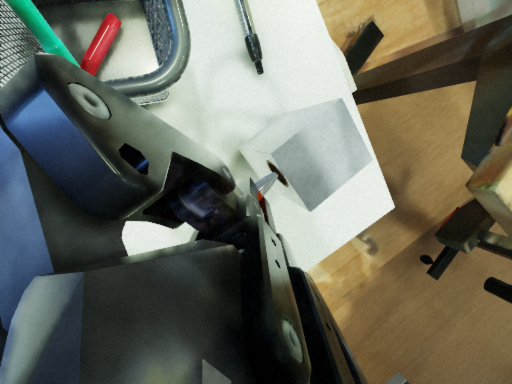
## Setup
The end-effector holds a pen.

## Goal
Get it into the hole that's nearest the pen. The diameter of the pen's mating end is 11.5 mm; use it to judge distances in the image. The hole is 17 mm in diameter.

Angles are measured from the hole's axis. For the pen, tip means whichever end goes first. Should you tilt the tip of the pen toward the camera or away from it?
toward
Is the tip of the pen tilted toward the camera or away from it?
away
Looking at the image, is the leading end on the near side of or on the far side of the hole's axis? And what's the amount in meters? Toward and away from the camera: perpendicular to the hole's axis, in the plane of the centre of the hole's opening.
Unclear from this view: probably between 0.003 m to the near side and 0.010 m to the far side. I'd look again from closer, or from another side.
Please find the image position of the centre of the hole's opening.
(277, 173)
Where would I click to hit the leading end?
(275, 174)
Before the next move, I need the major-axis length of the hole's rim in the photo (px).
28
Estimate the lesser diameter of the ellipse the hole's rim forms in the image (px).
6
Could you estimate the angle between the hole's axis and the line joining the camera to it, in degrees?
78
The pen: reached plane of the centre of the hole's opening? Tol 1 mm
yes
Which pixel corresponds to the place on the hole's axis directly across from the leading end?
(276, 174)
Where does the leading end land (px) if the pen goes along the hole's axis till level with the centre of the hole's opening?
(277, 173)
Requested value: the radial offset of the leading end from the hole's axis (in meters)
0.000
